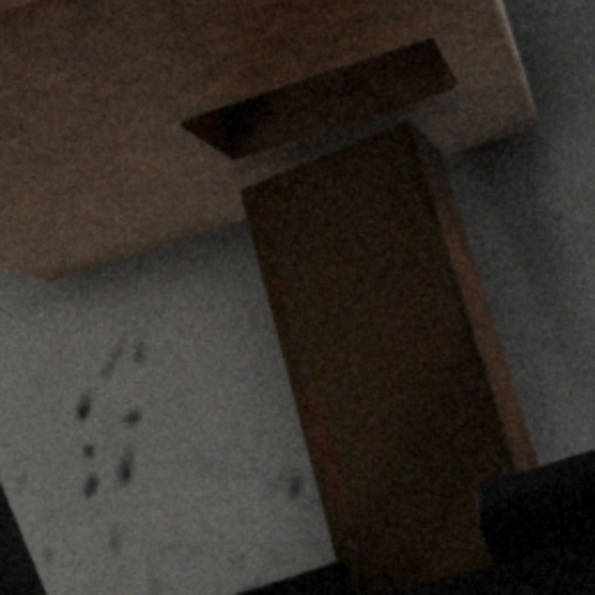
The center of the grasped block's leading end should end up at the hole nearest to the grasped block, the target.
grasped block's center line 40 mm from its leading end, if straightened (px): (430, 490)
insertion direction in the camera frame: [-0.27, -0.94, 0.19]
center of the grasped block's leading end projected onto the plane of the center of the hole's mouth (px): (333, 139)

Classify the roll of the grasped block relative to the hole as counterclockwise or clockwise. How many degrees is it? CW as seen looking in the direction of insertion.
counterclockwise, 7°

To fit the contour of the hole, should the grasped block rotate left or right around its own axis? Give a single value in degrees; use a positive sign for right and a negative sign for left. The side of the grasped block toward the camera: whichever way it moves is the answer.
+7
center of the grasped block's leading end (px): (341, 168)
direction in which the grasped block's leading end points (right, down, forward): [-0.28, -0.91, 0.29]
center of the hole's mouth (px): (325, 103)

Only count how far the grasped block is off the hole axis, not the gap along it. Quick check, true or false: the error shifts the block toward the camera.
False

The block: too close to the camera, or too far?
Too far
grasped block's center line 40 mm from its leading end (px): (435, 486)

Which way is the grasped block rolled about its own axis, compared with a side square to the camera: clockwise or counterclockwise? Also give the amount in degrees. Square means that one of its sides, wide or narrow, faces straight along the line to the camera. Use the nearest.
counterclockwise, 16°

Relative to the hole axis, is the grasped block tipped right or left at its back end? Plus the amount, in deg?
right, 1°

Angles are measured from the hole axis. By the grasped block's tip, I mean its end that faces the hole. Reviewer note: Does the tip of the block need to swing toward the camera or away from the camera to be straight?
The tip needs to swing 6° toward the camera.

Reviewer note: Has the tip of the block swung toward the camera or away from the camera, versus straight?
The tip has swung 6° away from the camera.
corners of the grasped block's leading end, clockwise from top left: (237, 189), (408, 118), (440, 148), (281, 213)
